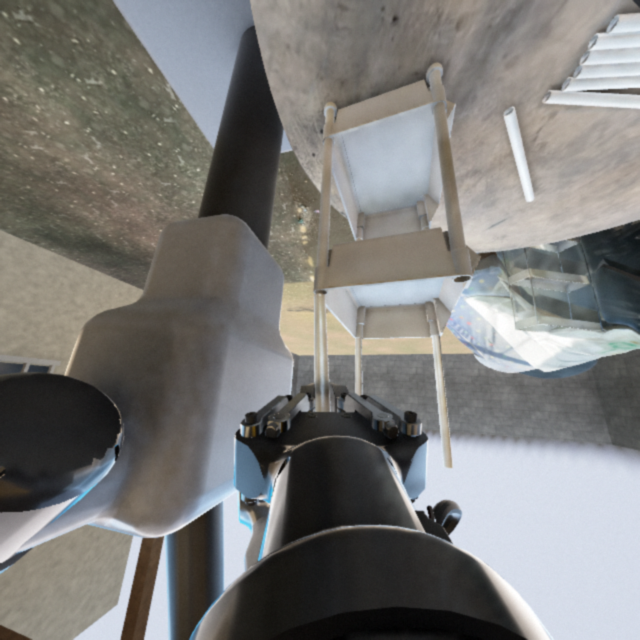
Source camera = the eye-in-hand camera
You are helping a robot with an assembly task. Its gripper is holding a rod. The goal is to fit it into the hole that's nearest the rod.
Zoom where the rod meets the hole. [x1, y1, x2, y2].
[270, 250, 370, 350]
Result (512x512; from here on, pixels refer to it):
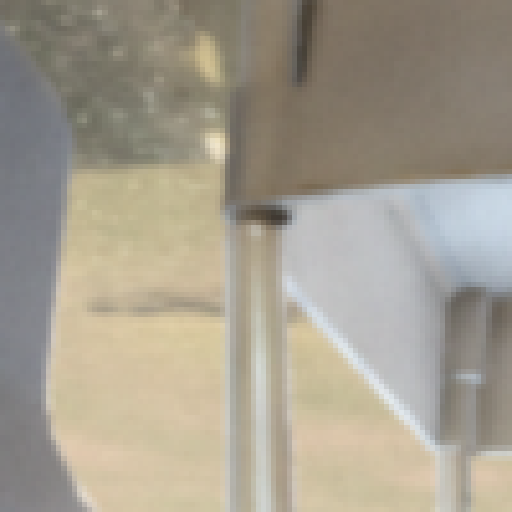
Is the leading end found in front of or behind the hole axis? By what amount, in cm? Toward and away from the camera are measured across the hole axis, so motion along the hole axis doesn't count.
Unclear from this view: probably between 0.20 cm in front and 1.10 cm behind. I'd look again from closer, or from another side.
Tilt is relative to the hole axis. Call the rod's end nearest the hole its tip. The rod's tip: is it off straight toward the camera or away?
Away, by 20°.
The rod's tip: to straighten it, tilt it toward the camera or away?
Toward, by 20°.
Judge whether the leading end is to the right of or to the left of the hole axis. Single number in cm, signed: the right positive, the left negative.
-0.12
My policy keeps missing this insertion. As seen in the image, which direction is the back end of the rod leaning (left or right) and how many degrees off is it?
Right, 3 degrees
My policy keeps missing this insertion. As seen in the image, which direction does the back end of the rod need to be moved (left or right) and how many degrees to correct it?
Left, 3 degrees
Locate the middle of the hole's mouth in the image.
(260, 217)
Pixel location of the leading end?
(253, 239)
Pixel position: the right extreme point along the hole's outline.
(291, 218)
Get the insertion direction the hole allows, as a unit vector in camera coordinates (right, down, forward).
[0.05, -0.96, 0.29]
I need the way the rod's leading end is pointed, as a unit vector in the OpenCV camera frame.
[-0.02, -0.80, 0.60]
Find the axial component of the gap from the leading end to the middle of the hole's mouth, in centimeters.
0.38 cm
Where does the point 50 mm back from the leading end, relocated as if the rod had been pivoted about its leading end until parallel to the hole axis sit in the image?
(243, 439)
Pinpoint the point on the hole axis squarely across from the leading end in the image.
(259, 231)
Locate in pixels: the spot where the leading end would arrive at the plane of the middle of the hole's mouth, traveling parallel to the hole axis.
(254, 224)
